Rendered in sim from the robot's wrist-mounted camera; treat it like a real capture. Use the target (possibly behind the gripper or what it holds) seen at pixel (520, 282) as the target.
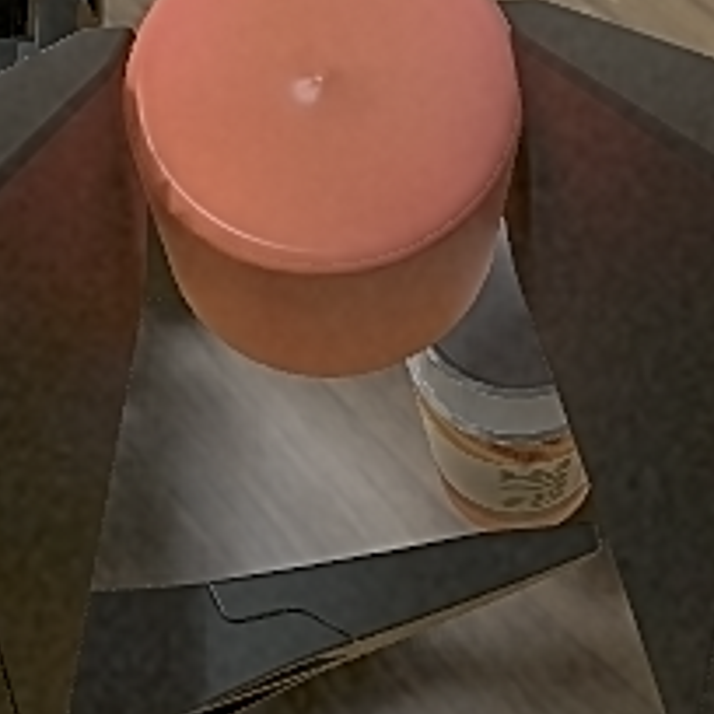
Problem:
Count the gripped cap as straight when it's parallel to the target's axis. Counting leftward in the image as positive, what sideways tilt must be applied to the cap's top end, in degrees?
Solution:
6°
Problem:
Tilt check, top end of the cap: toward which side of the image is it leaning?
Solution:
Right
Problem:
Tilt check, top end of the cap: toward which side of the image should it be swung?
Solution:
Left
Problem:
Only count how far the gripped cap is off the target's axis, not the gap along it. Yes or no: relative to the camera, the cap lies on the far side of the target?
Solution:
No
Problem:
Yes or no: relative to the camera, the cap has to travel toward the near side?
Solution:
No
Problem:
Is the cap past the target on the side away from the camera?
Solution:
No
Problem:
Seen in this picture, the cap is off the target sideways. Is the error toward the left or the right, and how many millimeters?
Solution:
Toward the left, 16.1 mm
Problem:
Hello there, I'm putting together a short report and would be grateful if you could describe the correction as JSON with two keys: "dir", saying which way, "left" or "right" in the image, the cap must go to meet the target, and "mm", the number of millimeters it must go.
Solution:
{"dir": "right", "mm": 16.1}
